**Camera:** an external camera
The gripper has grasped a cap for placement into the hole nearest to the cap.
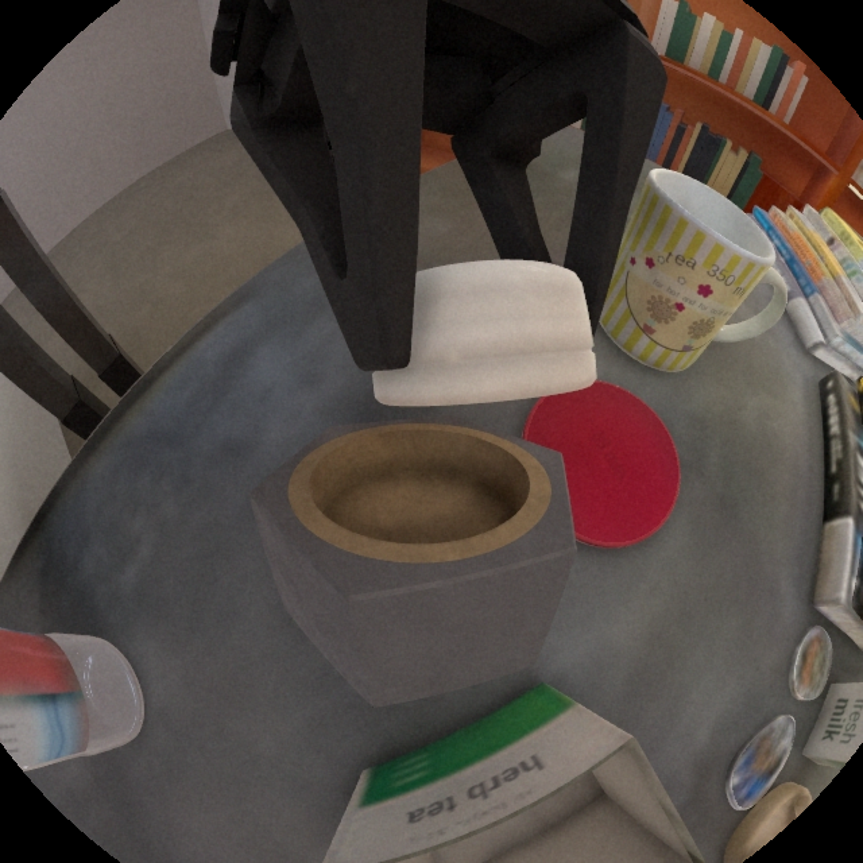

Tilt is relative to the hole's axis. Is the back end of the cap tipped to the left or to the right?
left
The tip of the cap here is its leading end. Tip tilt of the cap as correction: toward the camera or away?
As correction, the tip should be tilted 11° away from the camera.
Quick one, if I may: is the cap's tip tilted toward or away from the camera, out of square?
Toward
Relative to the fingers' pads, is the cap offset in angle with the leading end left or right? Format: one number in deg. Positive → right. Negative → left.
0
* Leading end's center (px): x=486, y=389
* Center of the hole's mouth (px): x=419, y=472
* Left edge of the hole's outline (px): x=315, y=466
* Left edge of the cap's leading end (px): x=378, y=401
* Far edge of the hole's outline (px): x=427, y=429
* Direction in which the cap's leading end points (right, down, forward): [0.11, 0.97, 0.20]
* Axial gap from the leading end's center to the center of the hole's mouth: 18.0 mm
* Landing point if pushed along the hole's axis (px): x=479, y=472
